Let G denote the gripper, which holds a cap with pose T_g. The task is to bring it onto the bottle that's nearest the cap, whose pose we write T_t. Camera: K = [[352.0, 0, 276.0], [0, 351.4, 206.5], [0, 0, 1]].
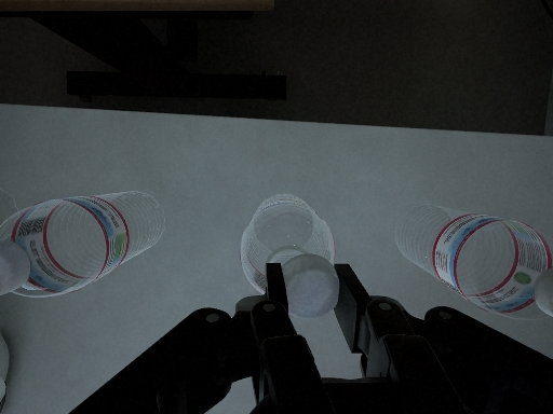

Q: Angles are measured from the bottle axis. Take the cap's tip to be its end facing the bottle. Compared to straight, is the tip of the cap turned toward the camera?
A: Yes
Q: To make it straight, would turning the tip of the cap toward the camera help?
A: No
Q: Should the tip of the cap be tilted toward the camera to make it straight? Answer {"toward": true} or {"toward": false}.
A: {"toward": false}
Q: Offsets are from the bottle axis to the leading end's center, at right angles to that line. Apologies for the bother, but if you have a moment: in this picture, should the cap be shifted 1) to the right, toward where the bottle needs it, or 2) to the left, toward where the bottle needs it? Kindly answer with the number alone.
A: 2
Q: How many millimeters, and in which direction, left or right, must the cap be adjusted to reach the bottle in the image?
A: 7 mm, left
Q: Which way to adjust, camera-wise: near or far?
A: Far.
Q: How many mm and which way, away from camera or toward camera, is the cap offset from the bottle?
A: 1 mm toward the camera.
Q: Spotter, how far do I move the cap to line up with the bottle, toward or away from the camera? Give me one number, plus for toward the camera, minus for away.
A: -1 mm
